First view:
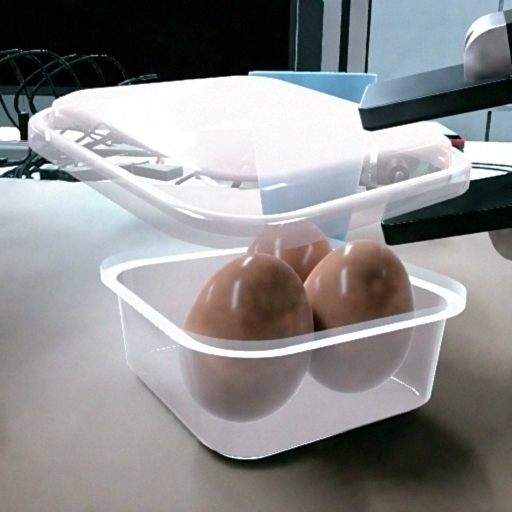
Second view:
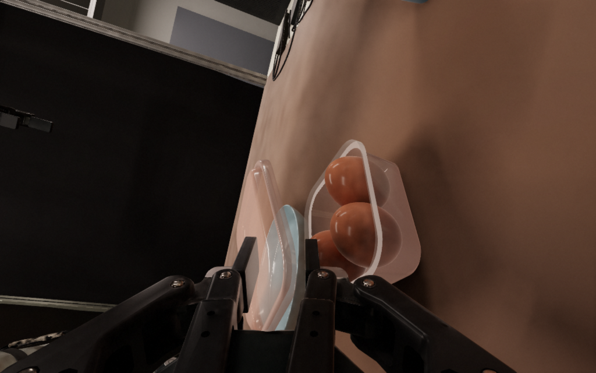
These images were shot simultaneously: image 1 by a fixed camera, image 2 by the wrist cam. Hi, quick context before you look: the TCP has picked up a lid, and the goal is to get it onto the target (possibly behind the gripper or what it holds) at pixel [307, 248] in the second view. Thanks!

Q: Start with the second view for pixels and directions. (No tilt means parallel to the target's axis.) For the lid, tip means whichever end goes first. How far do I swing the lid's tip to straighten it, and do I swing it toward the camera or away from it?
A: 3°, toward the camera

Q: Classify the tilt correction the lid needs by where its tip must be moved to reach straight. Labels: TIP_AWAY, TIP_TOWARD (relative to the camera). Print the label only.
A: TIP_TOWARD

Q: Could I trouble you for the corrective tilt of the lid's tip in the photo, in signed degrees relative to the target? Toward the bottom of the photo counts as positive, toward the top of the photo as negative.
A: +12°

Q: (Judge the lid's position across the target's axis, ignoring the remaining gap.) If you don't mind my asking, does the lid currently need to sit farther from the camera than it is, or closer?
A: closer

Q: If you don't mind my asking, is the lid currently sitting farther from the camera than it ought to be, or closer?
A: farther

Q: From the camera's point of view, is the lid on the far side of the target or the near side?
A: The far side

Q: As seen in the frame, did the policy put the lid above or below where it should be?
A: Below

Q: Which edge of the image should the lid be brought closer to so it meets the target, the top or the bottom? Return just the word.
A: top
